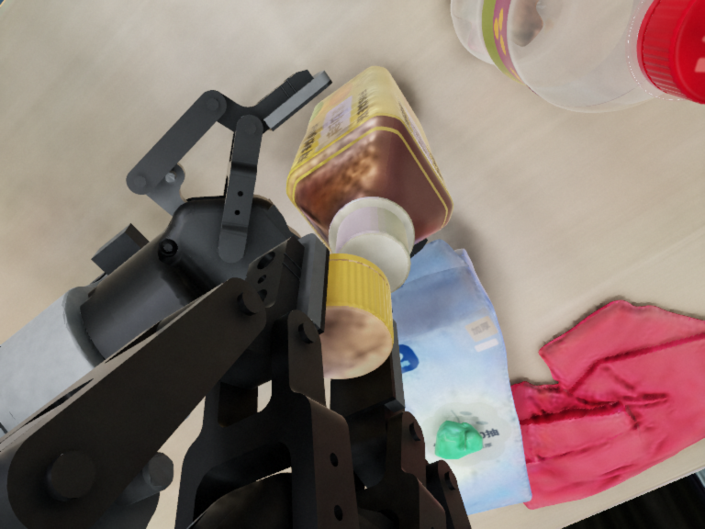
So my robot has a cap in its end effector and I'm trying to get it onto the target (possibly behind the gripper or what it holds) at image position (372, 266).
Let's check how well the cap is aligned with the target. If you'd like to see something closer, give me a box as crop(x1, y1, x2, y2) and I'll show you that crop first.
crop(190, 190, 440, 440)
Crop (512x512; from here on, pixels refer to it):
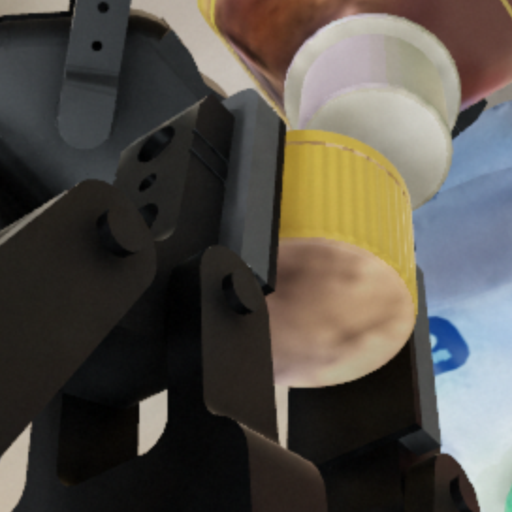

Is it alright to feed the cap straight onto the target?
No. Tilt the cap's rear end 9.5° toward the camera, pivoting on its leading end. Move the cap 10.5 mm right and 3.8 mm toward the camera. Then push it straight on.
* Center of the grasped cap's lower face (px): [306, 211]
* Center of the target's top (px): [374, 156]
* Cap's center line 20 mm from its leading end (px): [304, 306]
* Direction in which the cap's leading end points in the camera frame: [0.00, -0.62, 0.78]
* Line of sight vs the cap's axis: 41.8°
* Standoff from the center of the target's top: 10.9 mm
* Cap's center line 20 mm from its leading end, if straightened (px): [300, 288]
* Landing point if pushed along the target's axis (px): [309, 175]
